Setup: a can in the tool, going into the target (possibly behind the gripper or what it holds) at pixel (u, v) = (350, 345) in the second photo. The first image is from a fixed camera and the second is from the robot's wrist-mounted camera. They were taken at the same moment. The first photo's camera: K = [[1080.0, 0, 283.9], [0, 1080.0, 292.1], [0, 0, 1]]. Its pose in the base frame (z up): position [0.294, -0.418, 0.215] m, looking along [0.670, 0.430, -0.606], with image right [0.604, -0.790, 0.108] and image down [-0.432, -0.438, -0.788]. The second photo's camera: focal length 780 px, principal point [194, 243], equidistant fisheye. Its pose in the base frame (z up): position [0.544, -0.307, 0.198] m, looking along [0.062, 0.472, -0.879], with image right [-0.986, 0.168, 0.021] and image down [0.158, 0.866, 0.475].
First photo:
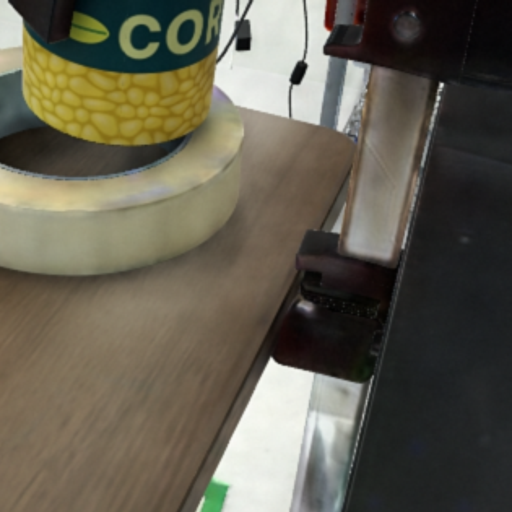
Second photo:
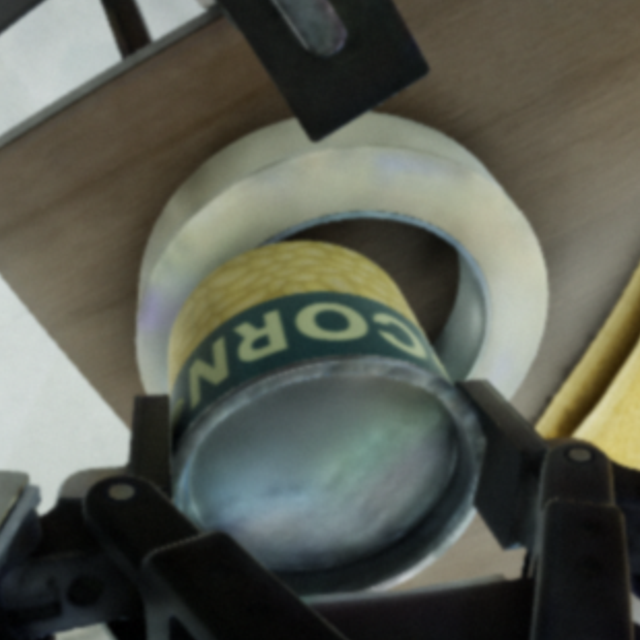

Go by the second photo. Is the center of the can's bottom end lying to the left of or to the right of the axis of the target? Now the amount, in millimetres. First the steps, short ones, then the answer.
Leading end at [292, 353], target at [350, 345]
Gap along the axis ≈ 4.8 mm
Pushed straight in, it lands at [290, 342]
Its miss has a component of 57.6 px left
Scale that way ≈ 3.8 px/mm
Offset = 57.6 / 3.8 = 15.2 mm
Answer: 15.2 mm left
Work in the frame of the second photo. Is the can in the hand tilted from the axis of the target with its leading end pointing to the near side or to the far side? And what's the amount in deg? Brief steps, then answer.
If it were straight, the can would be seen about 37° from end-on
It's seen about 33° from end-on
Its tail end leans 37 - 33 = 4° to the near side, so its leading end points to the far side
Answer: 4 deg to the far side
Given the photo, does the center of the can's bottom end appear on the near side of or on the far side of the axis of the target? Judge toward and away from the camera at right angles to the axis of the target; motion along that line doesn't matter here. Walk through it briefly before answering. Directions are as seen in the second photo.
The second photo: leading end at [292, 353], target at [350, 345]
The first photo: leading end at [118, 93], target at [75, 116]
Let g be the gap along the axis, d the offset away from the second photo's camera, and s the offset to the right in the second photo
s ≈ -15.2 mm
In the second photo it looks -2.6 mm out along the axis: 0.61 g + 0.79 d + 0.05 s = -2.6
In the first photo it looks 8.0 mm out along the axis: 0.88 g + 0.3 d - 0.38 s = 8.0
Solving: g = 4.5 mm, d = -5.8 mm
Answer: near side
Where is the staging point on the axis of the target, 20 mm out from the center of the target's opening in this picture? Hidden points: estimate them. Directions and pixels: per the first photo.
[74, 62]
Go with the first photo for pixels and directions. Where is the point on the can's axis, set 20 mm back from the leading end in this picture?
[121, 41]
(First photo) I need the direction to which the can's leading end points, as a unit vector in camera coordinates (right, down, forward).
[-0.16, 0.74, 0.65]
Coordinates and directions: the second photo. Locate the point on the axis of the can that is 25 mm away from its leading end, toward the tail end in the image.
[307, 410]
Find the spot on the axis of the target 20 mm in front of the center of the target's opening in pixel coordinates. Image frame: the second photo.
[365, 393]
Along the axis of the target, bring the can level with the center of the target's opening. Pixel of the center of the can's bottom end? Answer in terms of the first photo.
[117, 106]
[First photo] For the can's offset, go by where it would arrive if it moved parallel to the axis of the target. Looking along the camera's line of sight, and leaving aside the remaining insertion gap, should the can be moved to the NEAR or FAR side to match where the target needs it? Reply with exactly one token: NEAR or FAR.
NEAR
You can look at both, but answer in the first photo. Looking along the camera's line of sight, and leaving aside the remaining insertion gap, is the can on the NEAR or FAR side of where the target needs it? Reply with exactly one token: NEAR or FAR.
FAR
